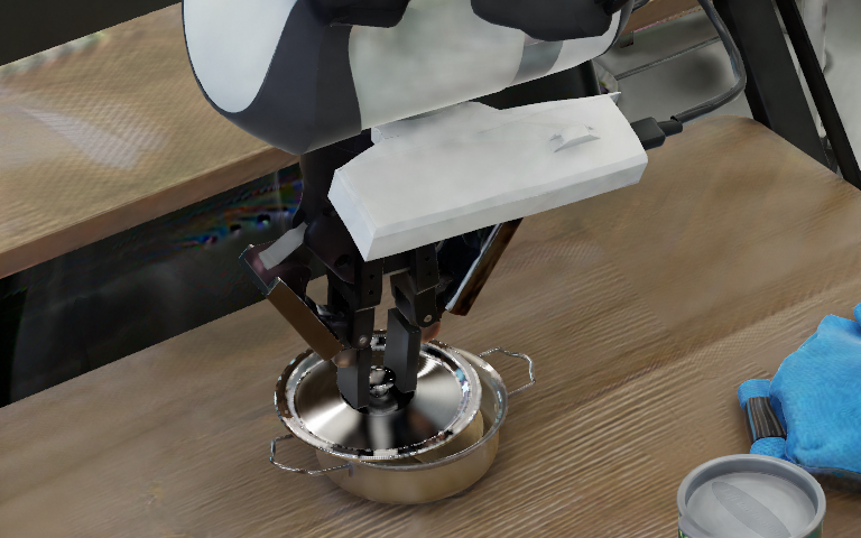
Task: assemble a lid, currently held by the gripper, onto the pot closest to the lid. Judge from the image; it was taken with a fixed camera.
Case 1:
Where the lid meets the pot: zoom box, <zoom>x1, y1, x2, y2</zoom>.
<zoom>180, 68, 650, 538</zoom>
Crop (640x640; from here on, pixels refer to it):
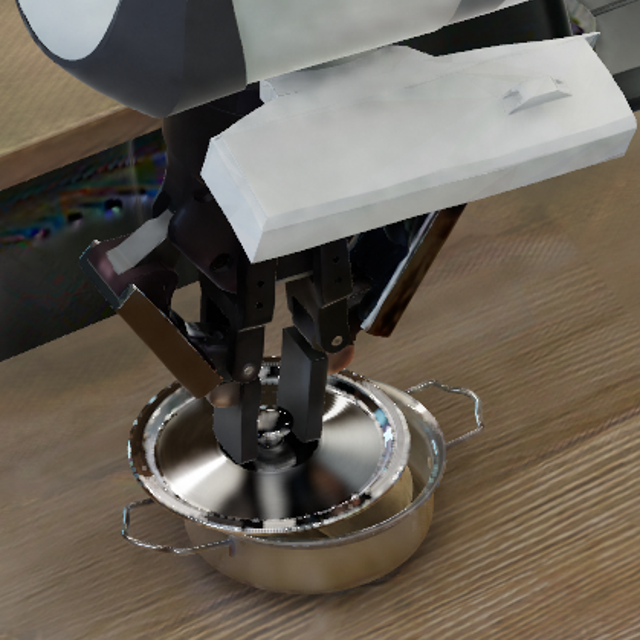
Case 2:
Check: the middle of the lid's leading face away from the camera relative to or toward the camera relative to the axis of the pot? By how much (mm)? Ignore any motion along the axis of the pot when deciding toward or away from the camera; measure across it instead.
Toward, 5.2 mm
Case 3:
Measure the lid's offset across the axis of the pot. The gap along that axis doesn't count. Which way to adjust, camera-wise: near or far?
Far.
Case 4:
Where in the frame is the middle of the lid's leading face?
[269, 449]
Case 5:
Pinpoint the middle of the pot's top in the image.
[306, 454]
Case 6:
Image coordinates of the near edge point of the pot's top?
[310, 542]
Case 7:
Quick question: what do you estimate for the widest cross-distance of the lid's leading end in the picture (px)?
240 px
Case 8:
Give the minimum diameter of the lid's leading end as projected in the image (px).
150 px
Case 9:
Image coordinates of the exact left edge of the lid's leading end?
[148, 453]
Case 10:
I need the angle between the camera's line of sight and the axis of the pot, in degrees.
52°
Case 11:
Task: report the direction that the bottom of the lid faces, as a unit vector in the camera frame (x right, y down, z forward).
[0.02, 0.81, 0.59]
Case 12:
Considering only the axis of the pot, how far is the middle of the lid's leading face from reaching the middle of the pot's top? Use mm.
6.7 mm
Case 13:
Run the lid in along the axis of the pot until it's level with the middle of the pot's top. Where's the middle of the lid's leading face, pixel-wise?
[270, 464]
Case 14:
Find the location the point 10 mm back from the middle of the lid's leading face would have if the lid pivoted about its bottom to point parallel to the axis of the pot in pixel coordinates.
[268, 426]
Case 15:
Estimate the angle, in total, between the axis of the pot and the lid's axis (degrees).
1°
